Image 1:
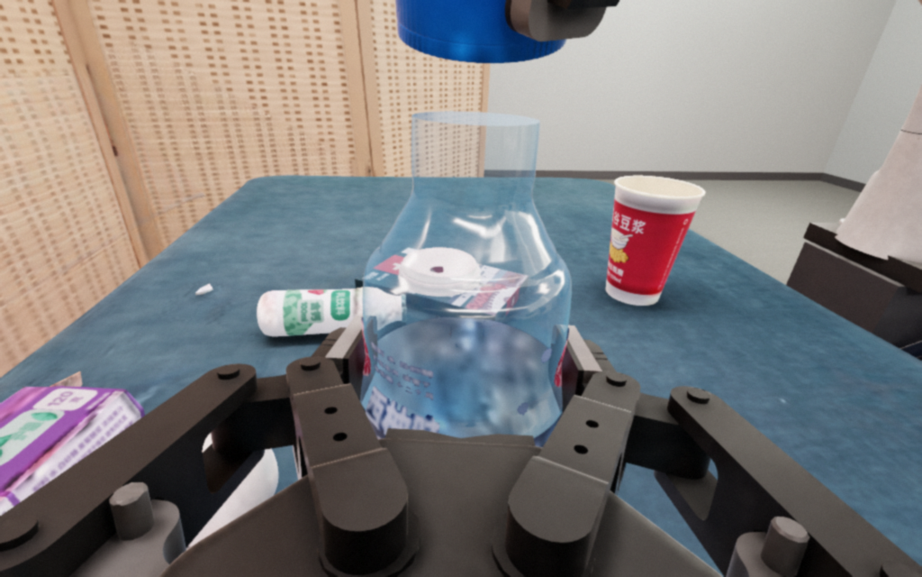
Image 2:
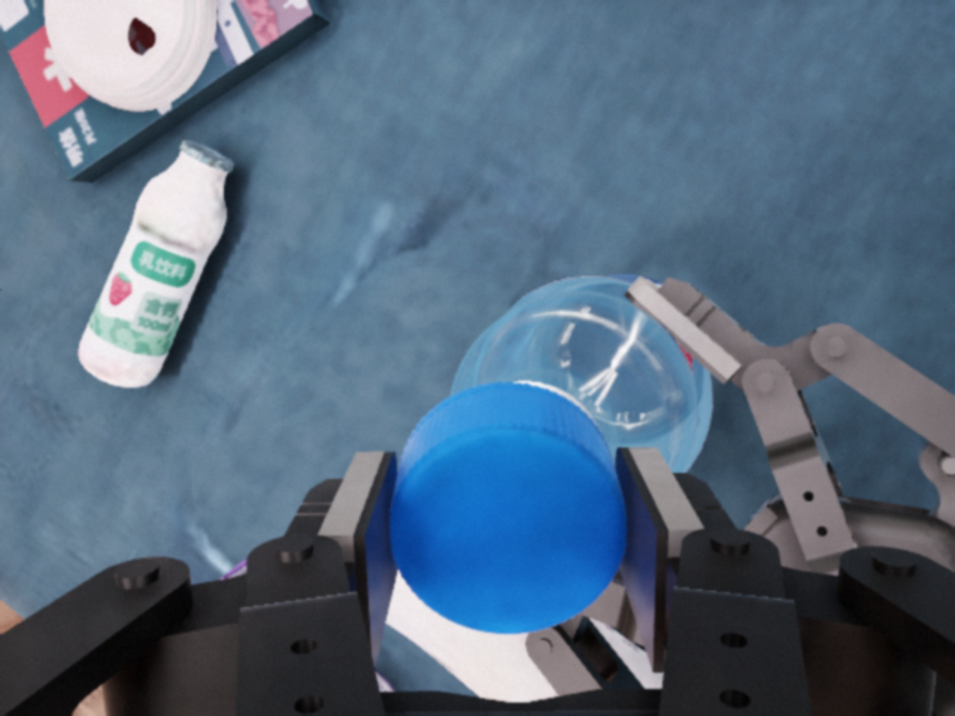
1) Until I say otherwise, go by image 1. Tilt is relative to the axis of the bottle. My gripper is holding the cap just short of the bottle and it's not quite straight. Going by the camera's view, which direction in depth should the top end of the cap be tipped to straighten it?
Away from the camera
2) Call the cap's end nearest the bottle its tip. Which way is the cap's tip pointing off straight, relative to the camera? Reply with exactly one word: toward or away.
away
